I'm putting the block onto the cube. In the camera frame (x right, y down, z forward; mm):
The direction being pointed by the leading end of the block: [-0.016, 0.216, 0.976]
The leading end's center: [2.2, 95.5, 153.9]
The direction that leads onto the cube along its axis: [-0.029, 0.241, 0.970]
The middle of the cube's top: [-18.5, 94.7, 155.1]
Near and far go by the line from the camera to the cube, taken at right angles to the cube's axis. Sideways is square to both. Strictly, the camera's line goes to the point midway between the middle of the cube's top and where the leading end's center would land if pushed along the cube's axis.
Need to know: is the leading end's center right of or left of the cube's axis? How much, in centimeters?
Right, 2.07 cm
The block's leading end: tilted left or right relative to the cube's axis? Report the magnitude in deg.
Right, 0.7 degrees
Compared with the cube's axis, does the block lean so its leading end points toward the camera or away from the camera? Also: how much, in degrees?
Toward, 1.5 degrees
